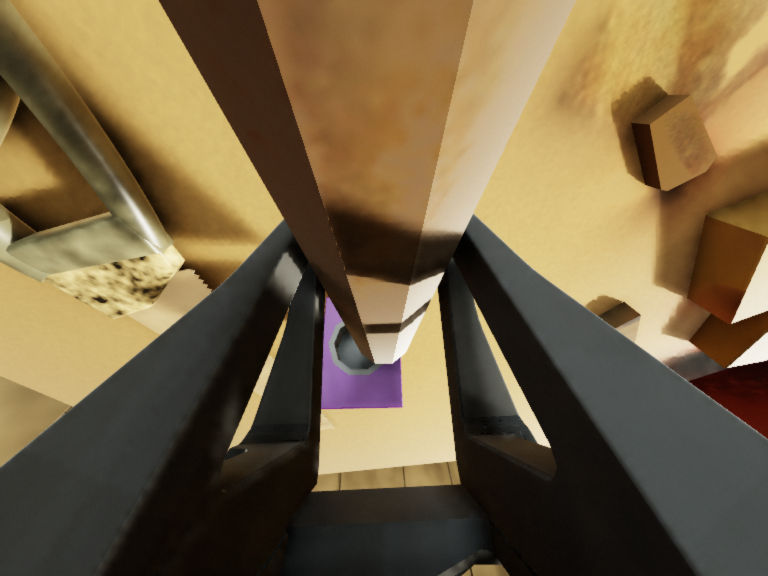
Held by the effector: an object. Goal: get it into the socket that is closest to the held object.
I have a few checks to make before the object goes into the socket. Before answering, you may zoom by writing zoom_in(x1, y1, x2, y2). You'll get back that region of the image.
zoom_in(280, 230, 480, 430)
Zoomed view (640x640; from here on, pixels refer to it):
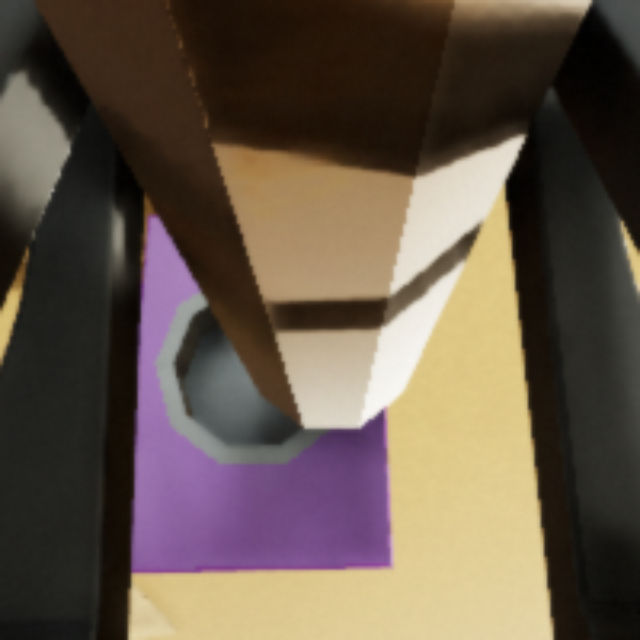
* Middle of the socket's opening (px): [256, 363]
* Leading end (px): [330, 345]
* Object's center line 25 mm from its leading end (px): [329, 314]
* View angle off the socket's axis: 11 deg
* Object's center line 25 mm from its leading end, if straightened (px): [340, 315]
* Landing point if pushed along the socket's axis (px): [325, 359]
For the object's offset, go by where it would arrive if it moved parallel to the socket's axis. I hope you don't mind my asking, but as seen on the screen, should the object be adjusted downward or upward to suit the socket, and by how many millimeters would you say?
Downward, 1.2 mm
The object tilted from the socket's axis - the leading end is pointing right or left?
Right
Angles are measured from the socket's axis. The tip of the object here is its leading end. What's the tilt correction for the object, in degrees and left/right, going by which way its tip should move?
5° left
